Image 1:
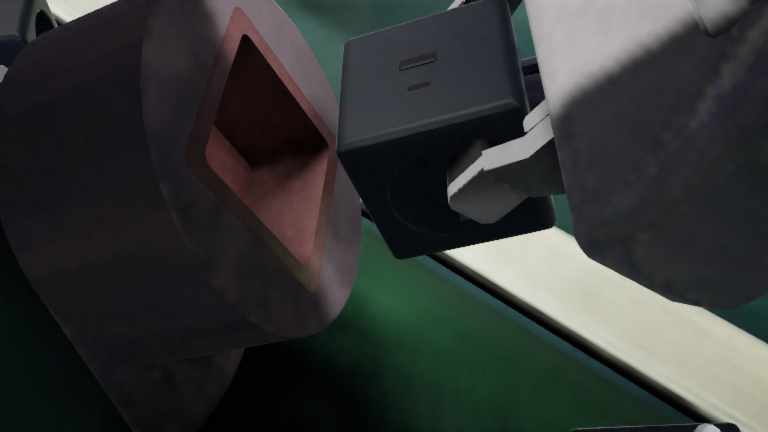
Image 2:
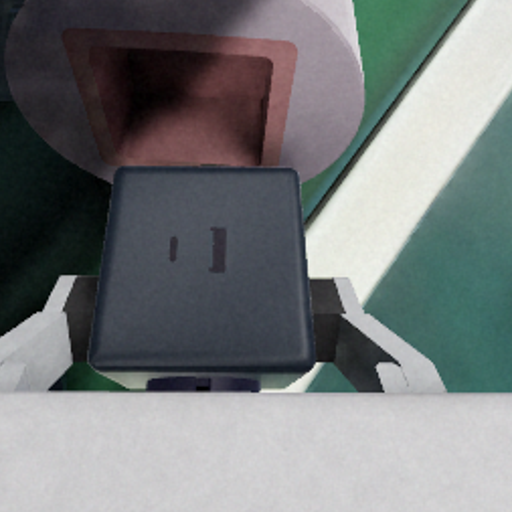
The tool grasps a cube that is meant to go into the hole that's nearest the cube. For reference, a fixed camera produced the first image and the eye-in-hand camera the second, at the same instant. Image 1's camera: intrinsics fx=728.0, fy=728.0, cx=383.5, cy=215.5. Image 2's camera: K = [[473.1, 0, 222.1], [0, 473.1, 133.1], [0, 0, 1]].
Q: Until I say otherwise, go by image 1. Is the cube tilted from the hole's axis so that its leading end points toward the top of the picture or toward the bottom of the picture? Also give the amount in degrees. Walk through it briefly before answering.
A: Leading end at x=366, y=152
50 mm back along its center line: x=509, y=116
If it were straight, that would be at x=505, y=112
The difference has a component of 5.1 px toward the bottom of the picture
At about 3.11 px/mm, that's 5.1 / 3.11 = 1.6 mm
Its tail end leans asin(1.6 / 50) = 2° that way, so its leading end points toward the top of the picture
=> Up, 2 degrees
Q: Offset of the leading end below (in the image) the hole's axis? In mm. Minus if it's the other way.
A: 9.1
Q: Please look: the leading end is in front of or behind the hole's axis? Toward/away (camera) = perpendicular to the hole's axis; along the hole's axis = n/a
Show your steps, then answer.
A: Image 1: leading end at x=366, y=152, hole at x=276, y=150
Image 2: leading end at x=208, y=199, hole at x=184, y=113
Let g be the gap along the axis, d the offset away from image 1's camera, and s the offset downward in image 1
s ≈ 9.1 mm
In image 1 it looks 29.1 mm out along the axis: 0.87 g + 0.49 d - 0.01 s = 29.1
In image 2 it looks 13.9 mm across the axis (right is positive): 0.86 d - 0.52 s = 13.9
Solving: g = 21.4 mm, d = 21.7 mm
=> Behind
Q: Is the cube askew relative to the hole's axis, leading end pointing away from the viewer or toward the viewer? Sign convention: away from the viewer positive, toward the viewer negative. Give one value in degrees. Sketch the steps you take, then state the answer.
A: Leading end at x=366, y=152
50 mm back along its center line: x=509, y=116
If it were straight, that would be at x=505, y=112
The difference has a component of 4.0 px away from the viewer
At about 0.63 px/mm, that's 4.0 / 0.63 = 6.3 mm
Its tail end leans asin(6.3 / 50) = 7° that way, so its leading end points toward the viewer
=> -7
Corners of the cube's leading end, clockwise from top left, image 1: x=339, y=42, x=391, y=151, x=391, y=261, x=330, y=154
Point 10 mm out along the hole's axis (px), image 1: x=302, y=142
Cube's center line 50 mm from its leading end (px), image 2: x=204, y=353
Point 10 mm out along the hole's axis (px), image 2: x=180, y=136
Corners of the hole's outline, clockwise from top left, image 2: x=85, y=44, x=274, y=56, x=260, y=167, x=116, y=156
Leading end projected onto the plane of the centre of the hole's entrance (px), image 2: x=214, y=151
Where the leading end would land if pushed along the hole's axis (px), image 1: x=312, y=167
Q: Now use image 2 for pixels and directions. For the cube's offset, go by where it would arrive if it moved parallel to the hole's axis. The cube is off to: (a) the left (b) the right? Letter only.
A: b
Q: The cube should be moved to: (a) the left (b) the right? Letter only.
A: a
